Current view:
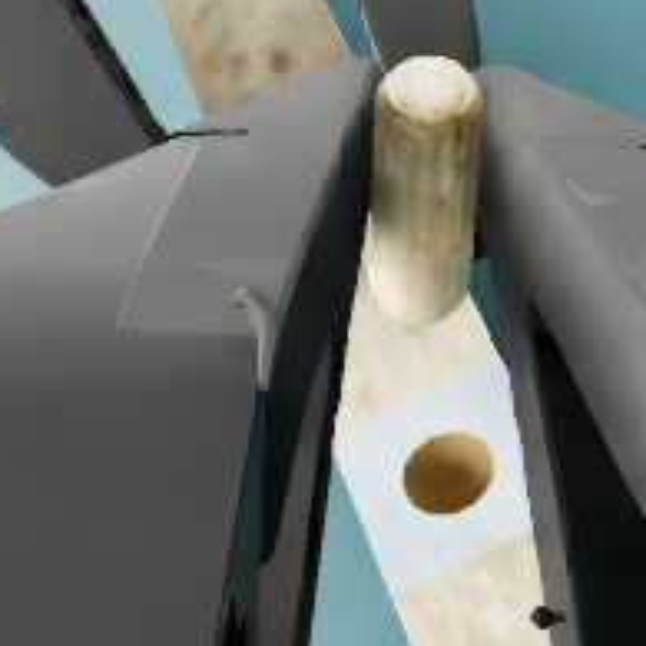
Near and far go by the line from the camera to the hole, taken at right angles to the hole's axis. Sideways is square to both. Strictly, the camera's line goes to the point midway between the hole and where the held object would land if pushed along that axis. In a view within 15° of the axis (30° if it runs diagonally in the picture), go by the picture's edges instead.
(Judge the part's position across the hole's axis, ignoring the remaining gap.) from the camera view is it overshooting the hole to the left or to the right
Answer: to the right

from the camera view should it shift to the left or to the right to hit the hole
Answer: to the left

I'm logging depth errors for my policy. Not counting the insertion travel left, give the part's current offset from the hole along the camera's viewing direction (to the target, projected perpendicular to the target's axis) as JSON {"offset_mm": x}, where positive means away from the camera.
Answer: {"offset_mm": 6}

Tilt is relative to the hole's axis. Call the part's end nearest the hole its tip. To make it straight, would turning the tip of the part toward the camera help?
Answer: Yes

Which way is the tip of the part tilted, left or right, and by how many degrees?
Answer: Left, 17 degrees
